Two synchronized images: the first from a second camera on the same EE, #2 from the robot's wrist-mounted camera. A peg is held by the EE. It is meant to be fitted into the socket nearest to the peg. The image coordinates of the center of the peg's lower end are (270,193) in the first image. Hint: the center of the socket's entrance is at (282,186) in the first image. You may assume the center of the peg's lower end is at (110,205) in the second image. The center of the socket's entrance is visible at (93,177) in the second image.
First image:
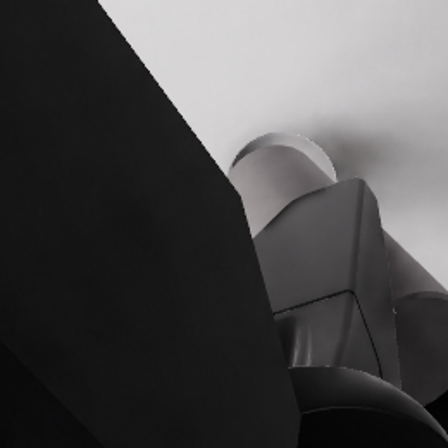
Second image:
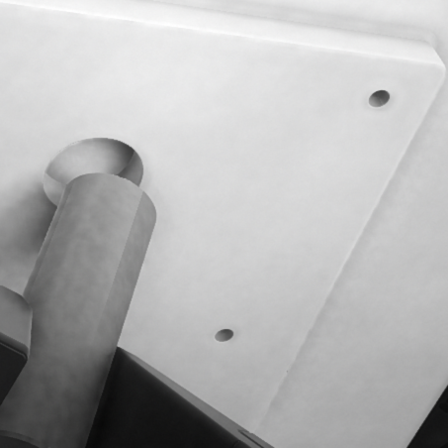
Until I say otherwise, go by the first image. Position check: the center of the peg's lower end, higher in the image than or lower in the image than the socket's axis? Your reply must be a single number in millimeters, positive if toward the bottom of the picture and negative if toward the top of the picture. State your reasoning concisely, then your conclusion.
Leading end at (270,193), socket at (282,186)
Gap along the axis ≈ 7.4 mm
Pushed straight in, it lands at (272,181)
Its miss has a component of 4.5 px toward the top of the picture
Scale that way ≈ 6.15 px/mm
Offset = 4.5 / 6.15 = 0.7 mm
=> -0.7
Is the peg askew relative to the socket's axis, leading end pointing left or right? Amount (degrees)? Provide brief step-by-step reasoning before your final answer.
Leading end at (270,193)
30 mm back along its center line: (349,281)
If it were straight, that would be at (256,254)
The difference has a component of 91.8 px right
At about 7.76 px/mm, that's 91.8 / 7.76 = 11.8 mm
Its tail end leans asin(11.8 / 30) = 23° that way, so its leading end points left
=> 23° left
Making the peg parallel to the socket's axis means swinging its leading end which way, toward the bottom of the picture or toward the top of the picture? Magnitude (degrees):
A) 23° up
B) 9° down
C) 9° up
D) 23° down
B
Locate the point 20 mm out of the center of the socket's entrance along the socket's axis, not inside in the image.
(275,221)
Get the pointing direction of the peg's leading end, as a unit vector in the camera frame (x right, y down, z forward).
[-0.39, -0.38, 0.84]
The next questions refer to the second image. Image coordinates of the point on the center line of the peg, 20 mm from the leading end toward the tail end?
(76,299)
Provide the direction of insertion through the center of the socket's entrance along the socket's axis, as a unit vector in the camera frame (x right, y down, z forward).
[-0.18, -0.59, 0.78]
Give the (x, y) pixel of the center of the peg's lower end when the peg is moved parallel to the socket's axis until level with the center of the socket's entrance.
(103,175)
